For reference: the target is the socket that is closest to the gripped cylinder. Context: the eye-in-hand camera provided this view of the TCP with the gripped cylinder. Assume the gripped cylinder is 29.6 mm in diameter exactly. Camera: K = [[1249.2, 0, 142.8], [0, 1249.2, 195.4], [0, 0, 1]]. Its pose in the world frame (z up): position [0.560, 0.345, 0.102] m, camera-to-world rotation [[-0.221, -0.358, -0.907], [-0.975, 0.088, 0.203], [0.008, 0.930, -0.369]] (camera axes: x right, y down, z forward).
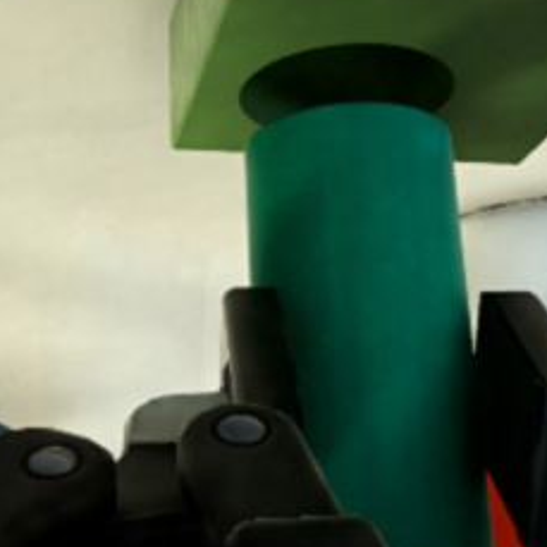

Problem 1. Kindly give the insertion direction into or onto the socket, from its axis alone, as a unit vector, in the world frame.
[0.00, 0.00, -1.00]
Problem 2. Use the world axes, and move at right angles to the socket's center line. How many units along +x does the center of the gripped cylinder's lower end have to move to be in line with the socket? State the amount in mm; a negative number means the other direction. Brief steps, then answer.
Move right ≈ 0.5 mm, along [-0.04, -1.00, 0.00]
Move to the far side ≈ -5.1 mm, along [-1.00, 0.04, 0.00]
x: 0.5 × -0.04 + -5.1 × -1.0 = 5.1 mm
Answer: +5.1
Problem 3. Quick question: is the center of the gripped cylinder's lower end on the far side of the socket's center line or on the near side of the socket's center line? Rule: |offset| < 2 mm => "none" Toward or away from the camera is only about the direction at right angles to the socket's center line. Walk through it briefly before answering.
Leading end at [346, 143], socket at [345, 94]
Gap along the axis ≈ 5.4 mm
Pushed straight in, it lands at [343, 109]
Its miss has a component of 15.0 px to the far side
Scale that way ≈ 2.97 px/mm
Offset = 15.0 / 2.97 = 5.1 mm
Answer: far side
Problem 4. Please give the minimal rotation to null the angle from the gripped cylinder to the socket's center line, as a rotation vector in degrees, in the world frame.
[0, 1, 0]
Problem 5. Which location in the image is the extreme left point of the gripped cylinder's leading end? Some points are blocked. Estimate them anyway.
[244, 151]
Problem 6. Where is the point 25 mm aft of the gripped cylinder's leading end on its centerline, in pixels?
[358, 309]
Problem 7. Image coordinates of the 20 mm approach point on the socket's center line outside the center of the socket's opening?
[355, 225]
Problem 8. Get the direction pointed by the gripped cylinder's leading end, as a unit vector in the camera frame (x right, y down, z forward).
[-0.01, -0.93, 0.36]
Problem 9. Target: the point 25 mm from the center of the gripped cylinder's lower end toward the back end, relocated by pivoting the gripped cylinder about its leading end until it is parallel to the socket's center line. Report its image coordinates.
[358, 309]
